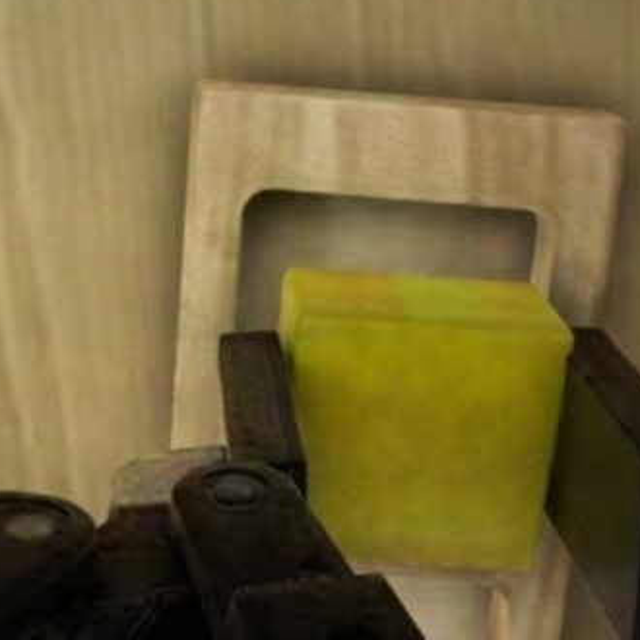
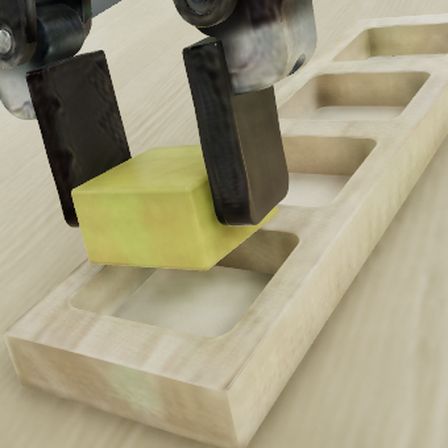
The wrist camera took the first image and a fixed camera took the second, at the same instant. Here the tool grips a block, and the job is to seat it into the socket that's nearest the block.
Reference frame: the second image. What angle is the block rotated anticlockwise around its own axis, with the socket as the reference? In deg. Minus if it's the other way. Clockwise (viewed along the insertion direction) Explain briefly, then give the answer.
Across its leading end, its midline runs from (129, 237) to (247, 241)
Matched to the socket, that would run from (129, 237) to (247, 241)
So it's rolled about 0°
Answer: 0

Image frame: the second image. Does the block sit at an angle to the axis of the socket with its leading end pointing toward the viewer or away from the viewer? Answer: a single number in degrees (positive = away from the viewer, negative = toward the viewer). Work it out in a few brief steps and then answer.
Leading end at (184, 239)
10 mm back along its center line: (174, 196)
If it were straight, that would be at (175, 199)
The difference has a component of 3.1 px away from the viewer
At about 1.99 px/mm, that's 3.1 / 1.99 = 1.6 mm
Its back end leans asin(1.6 / 10) = 9° that way, so its leading end points toward the viewer
Answer: -9

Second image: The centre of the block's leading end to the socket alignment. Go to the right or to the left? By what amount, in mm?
Left, 1.4 mm

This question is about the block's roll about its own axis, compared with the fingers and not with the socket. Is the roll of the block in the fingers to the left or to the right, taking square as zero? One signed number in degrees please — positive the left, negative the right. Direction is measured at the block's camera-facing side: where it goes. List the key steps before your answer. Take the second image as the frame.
Across its leading end, its midline runs from (129, 237) to (247, 241)
Square in the fingers, that would run from (126, 240) to (250, 238)
So it's rolled about 5° to the left
Answer: 5

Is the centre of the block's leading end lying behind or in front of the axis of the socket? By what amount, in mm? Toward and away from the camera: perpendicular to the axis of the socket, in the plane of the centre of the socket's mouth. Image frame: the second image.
Behind, 3.7 mm

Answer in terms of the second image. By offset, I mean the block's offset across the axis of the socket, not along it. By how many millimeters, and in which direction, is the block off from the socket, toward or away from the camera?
3.7 mm away from the camera
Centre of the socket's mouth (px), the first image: (384, 346)
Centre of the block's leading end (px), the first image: (394, 387)
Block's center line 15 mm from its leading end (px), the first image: (417, 440)
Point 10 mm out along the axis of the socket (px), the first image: (391, 367)
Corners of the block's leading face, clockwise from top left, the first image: (283, 264), (536, 280), (499, 502), (259, 488)
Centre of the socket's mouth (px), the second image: (185, 269)
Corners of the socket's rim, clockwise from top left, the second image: (61, 304), (158, 217), (308, 234), (222, 340)
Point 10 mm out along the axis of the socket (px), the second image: (176, 229)
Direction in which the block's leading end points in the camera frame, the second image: [0.24, 0.95, 0.21]
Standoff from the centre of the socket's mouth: 5.1 mm
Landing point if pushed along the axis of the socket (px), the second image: (189, 259)
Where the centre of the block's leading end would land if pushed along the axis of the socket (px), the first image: (391, 375)

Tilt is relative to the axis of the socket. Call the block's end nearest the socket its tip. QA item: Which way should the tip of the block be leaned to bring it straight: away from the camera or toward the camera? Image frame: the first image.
The tip should be leaned 9° away from the camera.

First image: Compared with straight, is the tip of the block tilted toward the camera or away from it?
The tip is tilted 9° toward the camera.
